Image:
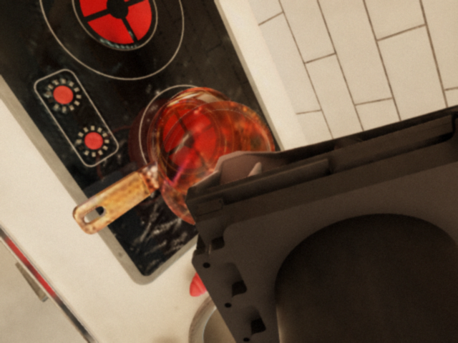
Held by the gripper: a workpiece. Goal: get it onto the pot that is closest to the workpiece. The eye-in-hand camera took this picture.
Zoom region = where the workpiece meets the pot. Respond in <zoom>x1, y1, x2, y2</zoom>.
<zoom>50, 40, 300, 290</zoom>
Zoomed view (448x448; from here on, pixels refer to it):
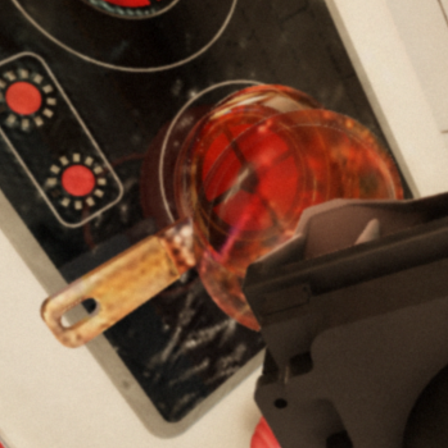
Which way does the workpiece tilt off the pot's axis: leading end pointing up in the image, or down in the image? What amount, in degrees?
up, 13 degrees
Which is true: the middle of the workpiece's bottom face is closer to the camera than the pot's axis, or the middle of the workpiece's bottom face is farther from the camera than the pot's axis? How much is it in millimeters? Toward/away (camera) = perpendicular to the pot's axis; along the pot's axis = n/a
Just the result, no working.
closer, 18.9 mm
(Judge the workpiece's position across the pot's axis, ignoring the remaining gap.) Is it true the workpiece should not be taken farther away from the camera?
No
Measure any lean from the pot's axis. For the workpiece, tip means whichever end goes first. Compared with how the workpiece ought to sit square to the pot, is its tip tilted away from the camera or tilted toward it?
Away from the camera
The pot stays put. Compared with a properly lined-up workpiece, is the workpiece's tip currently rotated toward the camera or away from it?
The tip is rotated 7° away from the camera.
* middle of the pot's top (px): (279, 185)
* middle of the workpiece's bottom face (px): (305, 225)
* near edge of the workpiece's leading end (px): (191, 228)
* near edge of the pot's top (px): (188, 186)
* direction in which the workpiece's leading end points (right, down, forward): [-0.46, -0.26, 0.85]
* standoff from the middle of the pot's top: 48.8 mm
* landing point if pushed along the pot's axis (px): (242, 224)
